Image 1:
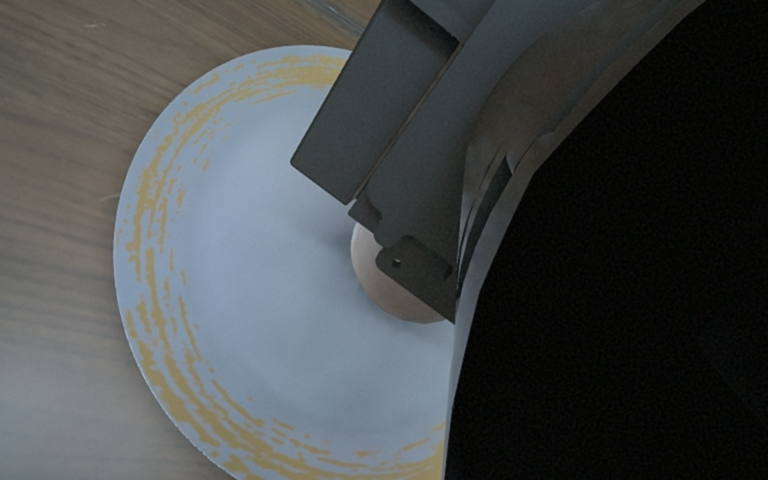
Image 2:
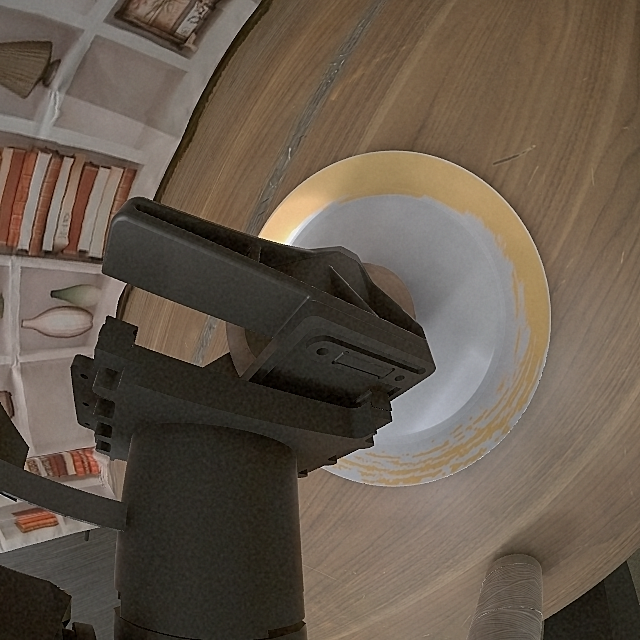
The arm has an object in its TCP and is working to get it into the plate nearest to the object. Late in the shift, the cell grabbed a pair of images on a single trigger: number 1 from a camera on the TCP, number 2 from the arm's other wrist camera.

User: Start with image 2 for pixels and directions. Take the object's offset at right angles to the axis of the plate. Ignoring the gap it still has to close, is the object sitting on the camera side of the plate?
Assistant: Yes

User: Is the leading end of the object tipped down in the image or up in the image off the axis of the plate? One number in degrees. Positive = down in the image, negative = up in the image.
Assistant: -3.9

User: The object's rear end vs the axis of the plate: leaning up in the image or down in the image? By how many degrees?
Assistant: down, 3.9°

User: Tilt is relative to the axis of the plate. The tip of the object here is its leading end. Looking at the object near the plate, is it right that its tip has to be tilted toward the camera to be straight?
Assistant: No

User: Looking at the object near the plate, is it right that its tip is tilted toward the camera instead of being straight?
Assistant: Yes
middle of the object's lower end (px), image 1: [412, 258]
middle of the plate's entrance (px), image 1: [388, 246]
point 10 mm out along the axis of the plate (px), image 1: [397, 241]
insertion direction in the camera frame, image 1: [-0.51, 0.26, 0.82]
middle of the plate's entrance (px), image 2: [363, 318]
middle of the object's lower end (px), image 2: [367, 318]
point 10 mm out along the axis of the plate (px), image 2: [357, 318]
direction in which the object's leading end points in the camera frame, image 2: [0.68, -0.07, 0.73]
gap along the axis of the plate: 19.0 mm
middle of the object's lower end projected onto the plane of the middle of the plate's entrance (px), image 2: [378, 318]
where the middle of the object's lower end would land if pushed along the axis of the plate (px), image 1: [393, 265]
